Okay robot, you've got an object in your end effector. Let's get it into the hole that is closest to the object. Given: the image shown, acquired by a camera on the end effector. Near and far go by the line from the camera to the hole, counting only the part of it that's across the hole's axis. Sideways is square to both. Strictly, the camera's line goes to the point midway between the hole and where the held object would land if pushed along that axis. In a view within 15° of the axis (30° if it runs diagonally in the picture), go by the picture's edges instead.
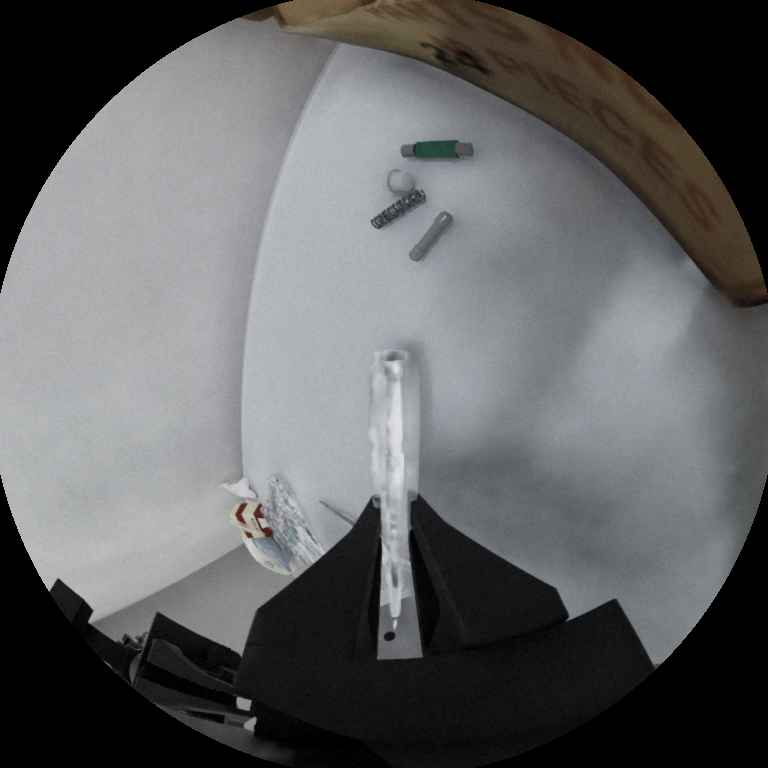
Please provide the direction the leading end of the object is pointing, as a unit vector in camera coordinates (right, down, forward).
[0.02, 0.99, 0.14]

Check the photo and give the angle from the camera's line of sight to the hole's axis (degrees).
35.9°

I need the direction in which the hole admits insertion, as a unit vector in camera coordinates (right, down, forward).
[0.36, 0.93, 0.10]

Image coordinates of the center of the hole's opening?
(389, 636)

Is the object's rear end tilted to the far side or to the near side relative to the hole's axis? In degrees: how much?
Near side, 11.2°

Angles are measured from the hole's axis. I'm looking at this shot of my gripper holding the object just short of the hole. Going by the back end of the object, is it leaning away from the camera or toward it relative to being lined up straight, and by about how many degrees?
Toward the camera, 11.2°

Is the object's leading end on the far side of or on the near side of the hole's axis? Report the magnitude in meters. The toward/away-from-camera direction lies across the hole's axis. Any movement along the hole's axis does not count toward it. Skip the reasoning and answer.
Near side, 0.004 m

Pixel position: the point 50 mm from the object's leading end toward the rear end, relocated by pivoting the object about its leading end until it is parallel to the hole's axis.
(356, 576)

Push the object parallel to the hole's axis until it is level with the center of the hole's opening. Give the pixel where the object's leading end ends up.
(400, 635)

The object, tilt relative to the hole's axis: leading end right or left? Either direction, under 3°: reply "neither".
Left

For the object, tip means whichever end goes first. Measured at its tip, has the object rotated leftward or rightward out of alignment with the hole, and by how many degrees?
Leftward, 16.6°

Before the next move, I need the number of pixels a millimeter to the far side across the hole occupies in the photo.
1.3

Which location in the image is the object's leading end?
(394, 627)

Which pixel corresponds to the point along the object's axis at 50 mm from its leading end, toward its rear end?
(394, 574)

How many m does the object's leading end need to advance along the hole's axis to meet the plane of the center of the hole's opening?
0.010 m
